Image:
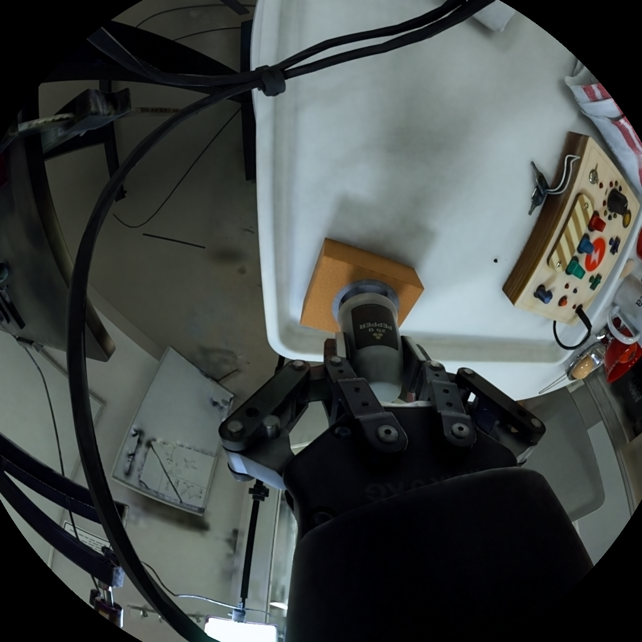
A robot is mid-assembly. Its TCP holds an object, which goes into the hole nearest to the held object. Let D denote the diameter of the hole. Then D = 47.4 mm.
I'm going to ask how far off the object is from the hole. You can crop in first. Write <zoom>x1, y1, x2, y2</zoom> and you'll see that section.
<zoom>260, 180, 470, 390</zoom>
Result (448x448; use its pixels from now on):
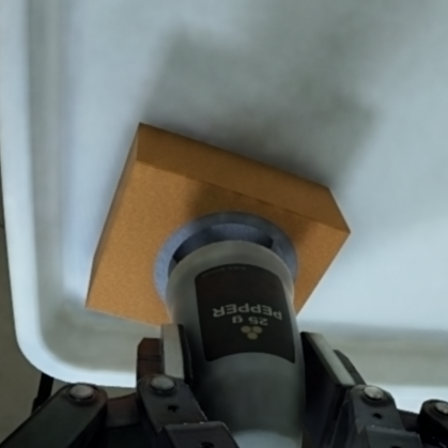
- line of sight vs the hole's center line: 38 deg

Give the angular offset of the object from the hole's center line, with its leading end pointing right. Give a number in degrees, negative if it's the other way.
0
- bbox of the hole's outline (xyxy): [167, 223, 284, 317]
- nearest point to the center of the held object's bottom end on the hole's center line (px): (231,307)
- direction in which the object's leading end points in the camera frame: [0.05, -0.65, 0.76]

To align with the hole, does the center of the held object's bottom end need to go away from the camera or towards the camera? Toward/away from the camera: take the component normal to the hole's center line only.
away

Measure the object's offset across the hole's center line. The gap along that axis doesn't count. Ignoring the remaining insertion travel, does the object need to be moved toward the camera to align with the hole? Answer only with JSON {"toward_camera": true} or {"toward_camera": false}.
{"toward_camera": false}
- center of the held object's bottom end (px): (229,292)
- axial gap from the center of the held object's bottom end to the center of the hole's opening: 1.99 cm
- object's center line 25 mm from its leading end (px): (236,341)
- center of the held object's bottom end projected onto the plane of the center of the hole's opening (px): (224,259)
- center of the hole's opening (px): (226,273)
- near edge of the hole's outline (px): (218,224)

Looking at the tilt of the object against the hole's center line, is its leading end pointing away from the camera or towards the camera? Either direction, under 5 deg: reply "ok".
ok
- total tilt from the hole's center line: 0 deg
